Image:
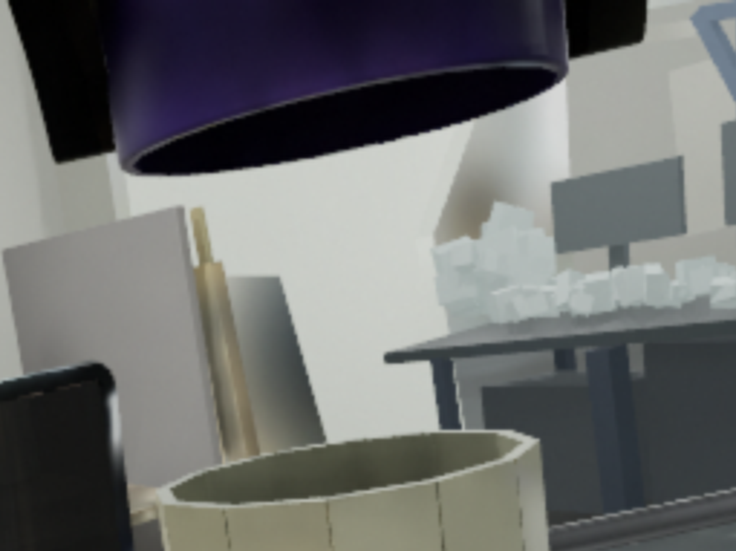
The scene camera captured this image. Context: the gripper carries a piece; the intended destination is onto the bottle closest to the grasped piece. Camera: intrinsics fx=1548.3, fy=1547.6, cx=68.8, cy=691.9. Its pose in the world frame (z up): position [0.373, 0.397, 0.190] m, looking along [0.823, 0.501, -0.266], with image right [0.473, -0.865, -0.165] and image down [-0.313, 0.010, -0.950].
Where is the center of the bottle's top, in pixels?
(340, 465)

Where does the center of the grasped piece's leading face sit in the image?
(342, 126)

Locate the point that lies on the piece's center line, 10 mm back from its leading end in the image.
(326, 10)

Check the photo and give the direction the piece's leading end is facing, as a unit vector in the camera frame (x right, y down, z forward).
[0.17, 0.97, 0.18]

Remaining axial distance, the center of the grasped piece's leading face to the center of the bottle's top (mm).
30 mm

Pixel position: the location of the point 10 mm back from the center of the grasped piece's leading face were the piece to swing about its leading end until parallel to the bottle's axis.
(329, 8)

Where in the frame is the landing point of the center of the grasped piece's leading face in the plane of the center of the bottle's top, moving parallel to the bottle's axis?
(380, 459)

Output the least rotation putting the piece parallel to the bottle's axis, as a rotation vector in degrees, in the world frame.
[3, -4, 0]

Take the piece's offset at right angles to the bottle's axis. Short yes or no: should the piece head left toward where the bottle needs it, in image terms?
Yes

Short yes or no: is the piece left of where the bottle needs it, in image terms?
No

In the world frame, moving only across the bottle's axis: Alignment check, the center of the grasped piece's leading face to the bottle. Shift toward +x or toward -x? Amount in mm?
-x, 1 mm

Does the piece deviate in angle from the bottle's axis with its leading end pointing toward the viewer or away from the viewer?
toward

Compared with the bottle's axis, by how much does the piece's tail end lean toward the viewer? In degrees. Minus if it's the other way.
-5

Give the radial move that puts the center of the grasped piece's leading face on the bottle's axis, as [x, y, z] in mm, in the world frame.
[-1.4, 3.5, 0.0]
